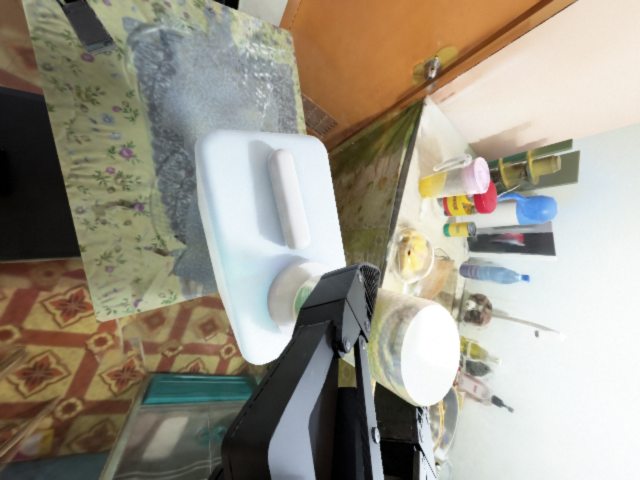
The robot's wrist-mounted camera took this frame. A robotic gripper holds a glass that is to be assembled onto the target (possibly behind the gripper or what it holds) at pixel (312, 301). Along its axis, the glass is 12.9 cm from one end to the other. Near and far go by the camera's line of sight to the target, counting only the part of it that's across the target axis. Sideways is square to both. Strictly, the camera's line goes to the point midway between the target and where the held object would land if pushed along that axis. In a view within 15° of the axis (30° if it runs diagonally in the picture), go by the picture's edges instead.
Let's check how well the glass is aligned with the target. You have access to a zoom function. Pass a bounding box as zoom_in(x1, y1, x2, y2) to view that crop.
zoom_in(250, 160, 520, 430)
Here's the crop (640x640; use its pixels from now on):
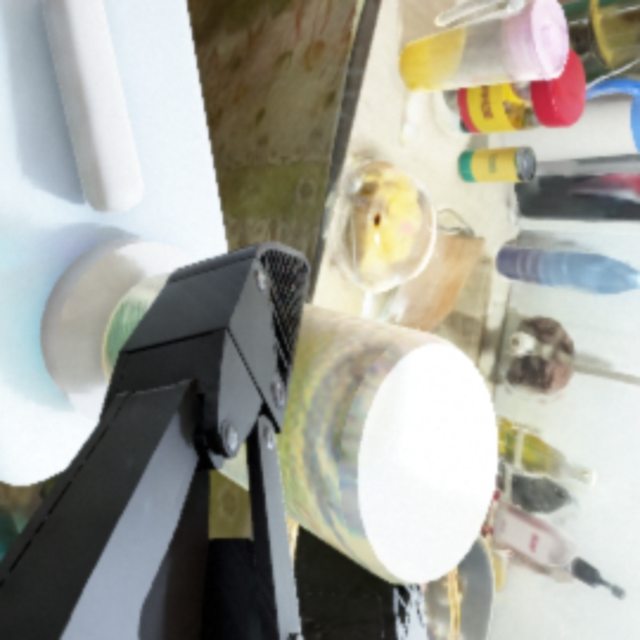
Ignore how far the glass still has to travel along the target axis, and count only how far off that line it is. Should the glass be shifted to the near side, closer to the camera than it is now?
No
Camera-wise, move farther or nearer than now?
Farther
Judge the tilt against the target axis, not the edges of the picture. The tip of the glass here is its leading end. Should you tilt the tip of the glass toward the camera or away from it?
toward
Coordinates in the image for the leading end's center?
(170, 345)
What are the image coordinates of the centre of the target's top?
(146, 335)
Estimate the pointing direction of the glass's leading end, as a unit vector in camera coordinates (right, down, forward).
[-0.47, 0.08, 0.88]
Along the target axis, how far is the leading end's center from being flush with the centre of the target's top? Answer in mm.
26 mm
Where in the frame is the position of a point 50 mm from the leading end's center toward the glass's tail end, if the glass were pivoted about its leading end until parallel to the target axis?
(238, 381)
